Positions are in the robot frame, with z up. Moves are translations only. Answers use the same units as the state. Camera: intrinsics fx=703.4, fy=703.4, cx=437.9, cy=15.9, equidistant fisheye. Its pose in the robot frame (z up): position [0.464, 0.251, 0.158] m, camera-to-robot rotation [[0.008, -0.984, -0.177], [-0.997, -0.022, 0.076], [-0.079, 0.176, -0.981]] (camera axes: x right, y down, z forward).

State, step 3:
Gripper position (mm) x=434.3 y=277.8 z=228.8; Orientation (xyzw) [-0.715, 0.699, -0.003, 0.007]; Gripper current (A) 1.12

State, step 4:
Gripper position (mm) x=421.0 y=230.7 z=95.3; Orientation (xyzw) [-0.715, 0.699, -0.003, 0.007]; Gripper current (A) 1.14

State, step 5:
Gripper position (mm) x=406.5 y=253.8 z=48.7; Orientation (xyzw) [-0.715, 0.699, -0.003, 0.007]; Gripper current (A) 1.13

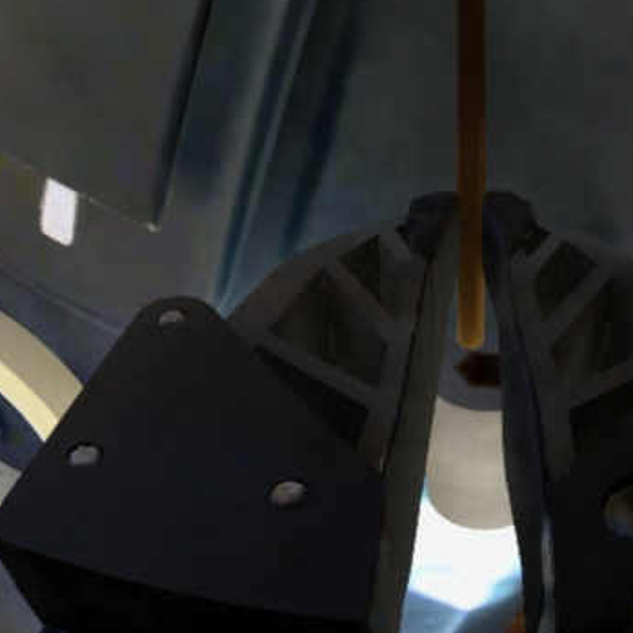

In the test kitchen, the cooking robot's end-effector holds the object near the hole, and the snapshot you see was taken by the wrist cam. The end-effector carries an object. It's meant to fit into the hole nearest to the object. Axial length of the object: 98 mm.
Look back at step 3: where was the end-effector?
x=434.3 y=277.8 z=228.8
